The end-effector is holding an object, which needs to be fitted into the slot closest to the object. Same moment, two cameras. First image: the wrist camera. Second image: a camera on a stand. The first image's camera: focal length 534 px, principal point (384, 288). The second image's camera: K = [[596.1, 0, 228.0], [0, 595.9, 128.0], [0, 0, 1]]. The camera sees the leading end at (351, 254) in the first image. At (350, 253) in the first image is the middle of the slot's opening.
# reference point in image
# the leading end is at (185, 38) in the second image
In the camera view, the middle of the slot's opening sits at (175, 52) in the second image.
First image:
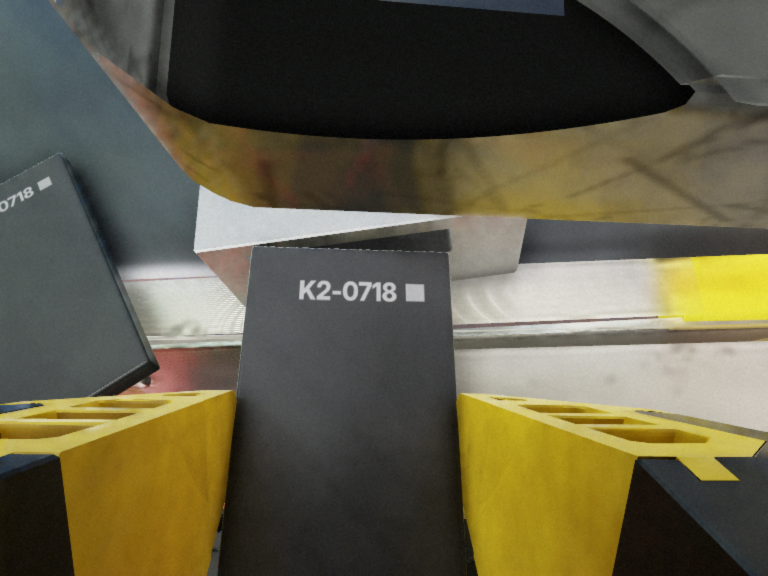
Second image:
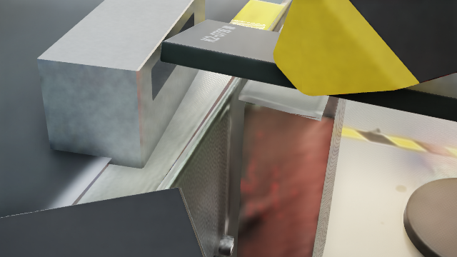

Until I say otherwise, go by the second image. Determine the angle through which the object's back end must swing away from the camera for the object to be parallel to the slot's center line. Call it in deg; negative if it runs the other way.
3
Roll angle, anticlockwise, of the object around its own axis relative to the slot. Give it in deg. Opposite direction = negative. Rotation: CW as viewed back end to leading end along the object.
-12
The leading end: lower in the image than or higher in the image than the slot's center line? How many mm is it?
4.9 mm higher
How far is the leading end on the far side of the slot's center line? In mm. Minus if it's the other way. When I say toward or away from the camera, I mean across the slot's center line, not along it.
-1.3
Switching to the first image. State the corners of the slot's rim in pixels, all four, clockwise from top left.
(245, 256), (451, 228), (452, 251), (260, 276)
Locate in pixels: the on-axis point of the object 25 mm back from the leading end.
(348, 359)
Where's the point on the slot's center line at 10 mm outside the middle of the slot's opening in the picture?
(353, 290)
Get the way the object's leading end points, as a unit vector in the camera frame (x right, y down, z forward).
[0.00, -0.92, 0.40]
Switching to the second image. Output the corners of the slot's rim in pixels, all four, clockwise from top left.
(194, 11), (194, 39), (152, 101), (151, 69)
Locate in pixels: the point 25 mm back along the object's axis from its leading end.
(260, 52)
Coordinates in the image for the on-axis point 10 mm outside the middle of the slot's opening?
(205, 56)
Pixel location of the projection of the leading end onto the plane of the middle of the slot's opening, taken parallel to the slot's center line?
(175, 37)
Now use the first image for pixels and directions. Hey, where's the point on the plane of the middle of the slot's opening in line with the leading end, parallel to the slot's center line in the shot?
(350, 242)
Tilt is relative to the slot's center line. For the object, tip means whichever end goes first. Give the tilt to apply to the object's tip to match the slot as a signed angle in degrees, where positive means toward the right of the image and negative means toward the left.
-4°
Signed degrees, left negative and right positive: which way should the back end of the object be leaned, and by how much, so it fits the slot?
+4°
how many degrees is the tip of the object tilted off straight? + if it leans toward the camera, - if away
+3°
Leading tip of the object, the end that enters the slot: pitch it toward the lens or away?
Away
